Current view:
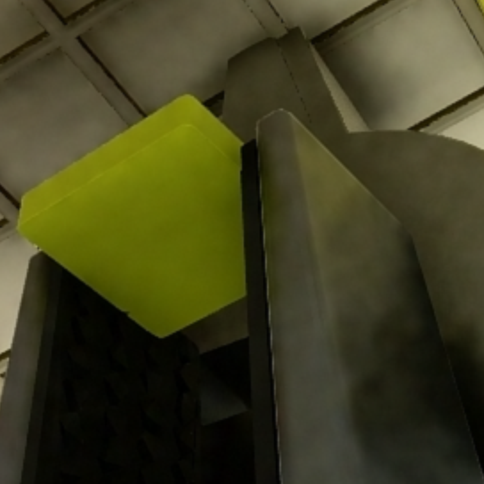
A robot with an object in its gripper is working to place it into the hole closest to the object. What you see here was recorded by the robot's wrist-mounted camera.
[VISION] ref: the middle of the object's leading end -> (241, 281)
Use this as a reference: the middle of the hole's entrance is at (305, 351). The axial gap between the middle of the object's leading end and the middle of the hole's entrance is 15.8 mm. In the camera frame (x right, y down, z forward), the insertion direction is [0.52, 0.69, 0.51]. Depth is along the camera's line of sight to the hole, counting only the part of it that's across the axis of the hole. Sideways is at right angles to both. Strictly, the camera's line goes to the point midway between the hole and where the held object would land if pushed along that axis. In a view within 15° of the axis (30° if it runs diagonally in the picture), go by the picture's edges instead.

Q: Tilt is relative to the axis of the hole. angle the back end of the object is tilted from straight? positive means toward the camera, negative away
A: -6°
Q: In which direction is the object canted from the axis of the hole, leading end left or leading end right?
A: Right
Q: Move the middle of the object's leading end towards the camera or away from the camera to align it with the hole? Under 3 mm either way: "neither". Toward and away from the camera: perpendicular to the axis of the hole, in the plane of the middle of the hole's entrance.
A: neither
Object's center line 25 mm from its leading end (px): (98, 161)
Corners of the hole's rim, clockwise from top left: (198, 355), (409, 276), (427, 348), (201, 426)
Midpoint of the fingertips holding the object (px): (218, 251)
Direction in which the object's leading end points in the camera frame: [0.65, 0.63, 0.43]
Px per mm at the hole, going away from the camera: 6.5
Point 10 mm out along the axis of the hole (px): (267, 309)
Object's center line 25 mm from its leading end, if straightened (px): (127, 152)
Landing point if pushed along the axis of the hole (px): (301, 350)
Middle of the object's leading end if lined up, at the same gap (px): (244, 282)
